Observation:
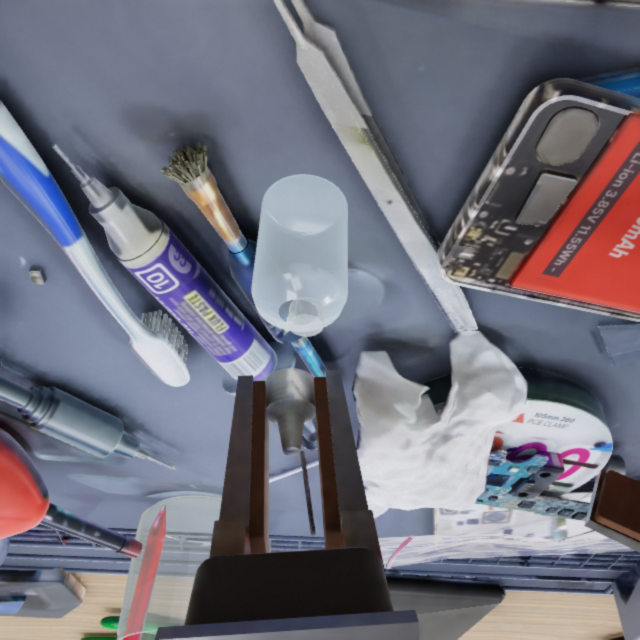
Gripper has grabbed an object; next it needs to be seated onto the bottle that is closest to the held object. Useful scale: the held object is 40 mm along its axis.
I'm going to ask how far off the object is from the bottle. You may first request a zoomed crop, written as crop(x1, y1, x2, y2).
crop(120, 260, 410, 550)
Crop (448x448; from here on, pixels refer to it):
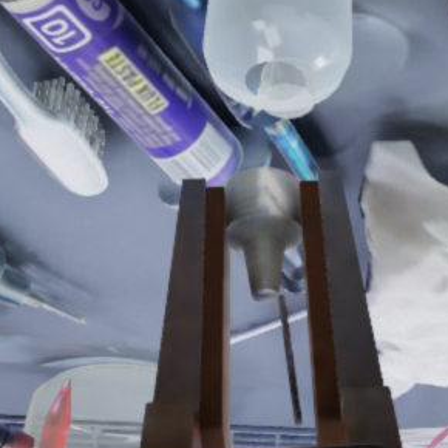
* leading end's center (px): [263, 190]
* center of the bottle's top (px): [287, 101]
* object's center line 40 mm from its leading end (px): [267, 421]
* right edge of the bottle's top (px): [314, 102]
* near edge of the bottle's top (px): [288, 83]
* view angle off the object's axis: 55 degrees
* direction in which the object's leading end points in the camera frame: [-0.04, -0.76, 0.64]
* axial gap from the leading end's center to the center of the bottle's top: 18 mm
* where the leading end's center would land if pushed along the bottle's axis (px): [267, 107]
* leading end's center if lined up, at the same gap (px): [284, 184]
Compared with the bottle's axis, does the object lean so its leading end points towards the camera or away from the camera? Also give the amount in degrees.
0 degrees
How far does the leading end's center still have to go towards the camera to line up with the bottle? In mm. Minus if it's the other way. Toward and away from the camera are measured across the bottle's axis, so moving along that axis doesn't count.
2
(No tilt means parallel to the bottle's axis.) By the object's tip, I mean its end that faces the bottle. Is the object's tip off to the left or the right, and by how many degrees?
The left, 3°
